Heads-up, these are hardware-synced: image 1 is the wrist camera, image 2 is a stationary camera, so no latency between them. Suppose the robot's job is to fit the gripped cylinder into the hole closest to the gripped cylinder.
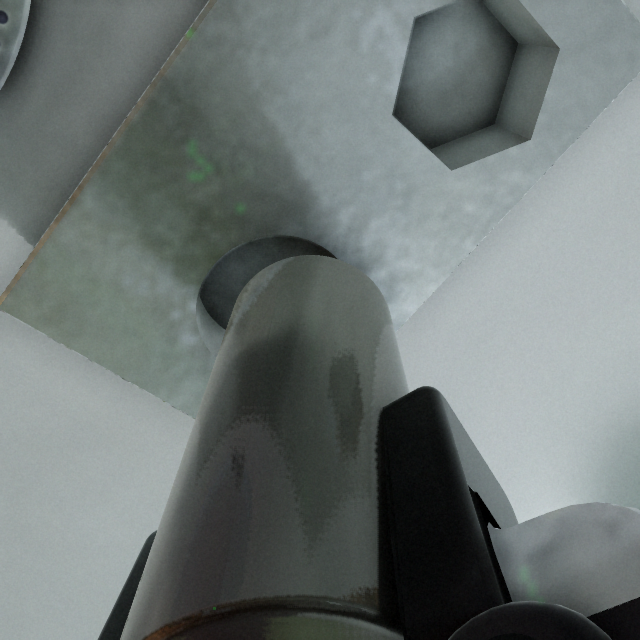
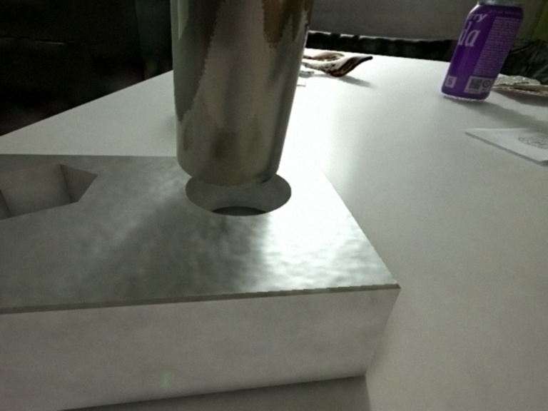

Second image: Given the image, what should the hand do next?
Swing the gripped cylinder's back end 4° left and 9° away from the camera, pivoting on its leading end. Move the gripped cylinder 3.4 mm right and 5.1 mm towards the camera. Then slide it straight in.
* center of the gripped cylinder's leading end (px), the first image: (311, 330)
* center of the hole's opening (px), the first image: (277, 311)
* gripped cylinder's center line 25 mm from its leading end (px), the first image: (308, 394)
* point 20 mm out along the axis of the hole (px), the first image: (288, 359)
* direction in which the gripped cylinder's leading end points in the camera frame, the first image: [0.01, -0.40, 0.91]
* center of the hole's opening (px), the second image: (239, 187)
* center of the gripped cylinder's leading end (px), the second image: (229, 158)
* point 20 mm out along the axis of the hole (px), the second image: (241, 125)
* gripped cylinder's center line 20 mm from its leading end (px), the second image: (234, 97)
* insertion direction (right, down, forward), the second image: [-0.08, 0.85, 0.52]
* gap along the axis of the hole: 7.5 mm
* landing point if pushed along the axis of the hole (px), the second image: (229, 179)
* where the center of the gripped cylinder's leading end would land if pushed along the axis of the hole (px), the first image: (306, 314)

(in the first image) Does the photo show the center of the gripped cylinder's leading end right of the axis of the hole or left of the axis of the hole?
right
